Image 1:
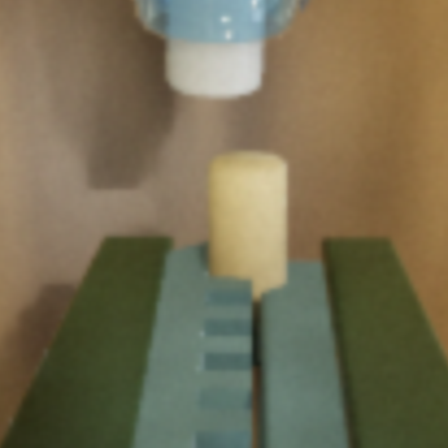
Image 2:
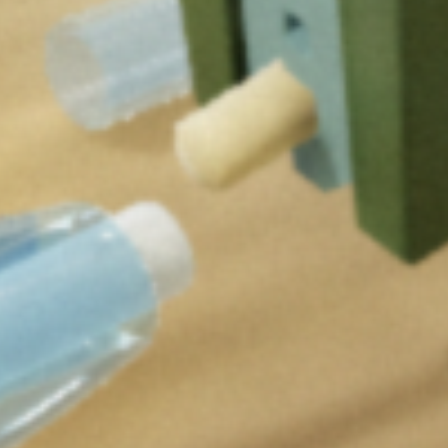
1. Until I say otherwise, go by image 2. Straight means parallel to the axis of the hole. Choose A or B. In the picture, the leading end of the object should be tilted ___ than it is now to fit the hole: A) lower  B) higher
B

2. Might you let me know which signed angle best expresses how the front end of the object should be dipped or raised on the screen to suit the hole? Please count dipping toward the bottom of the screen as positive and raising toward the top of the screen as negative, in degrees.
-5°

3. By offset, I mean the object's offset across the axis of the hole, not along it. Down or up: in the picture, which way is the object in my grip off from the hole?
up

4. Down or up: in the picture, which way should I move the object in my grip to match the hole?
down

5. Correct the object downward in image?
Yes
